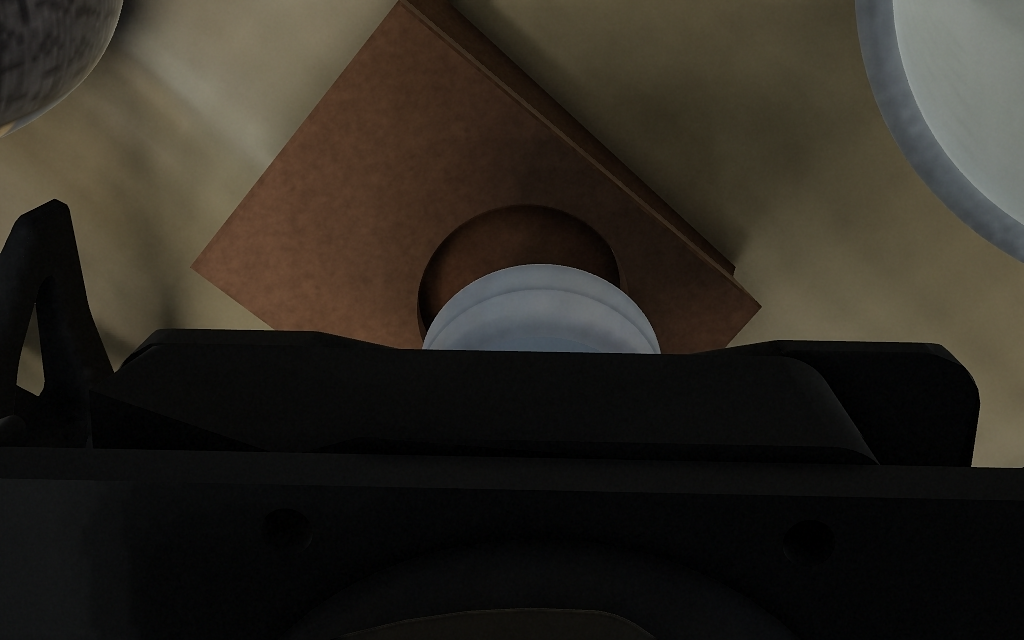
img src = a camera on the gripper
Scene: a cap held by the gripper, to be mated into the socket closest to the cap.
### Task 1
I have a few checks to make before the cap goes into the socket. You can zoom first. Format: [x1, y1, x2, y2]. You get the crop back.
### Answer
[320, 110, 750, 540]
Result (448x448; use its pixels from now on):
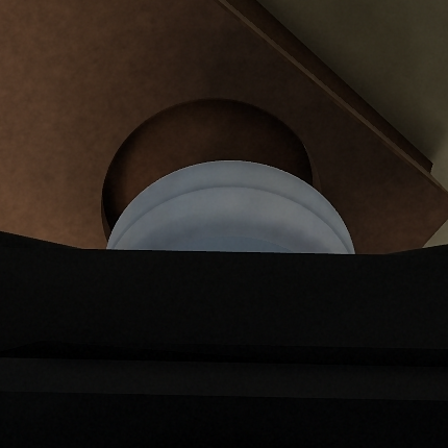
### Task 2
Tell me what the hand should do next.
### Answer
Swing the cap's rear end 7° to the right and 9° toward the viewer, pivoting on its leading end. Then guide it straight in.
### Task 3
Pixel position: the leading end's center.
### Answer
[229, 273]
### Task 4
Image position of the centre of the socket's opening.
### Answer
[212, 207]
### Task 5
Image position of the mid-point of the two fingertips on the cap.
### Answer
[229, 298]
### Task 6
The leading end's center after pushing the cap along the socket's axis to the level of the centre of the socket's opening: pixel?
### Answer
[213, 208]
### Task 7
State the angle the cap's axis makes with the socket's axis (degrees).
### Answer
11°
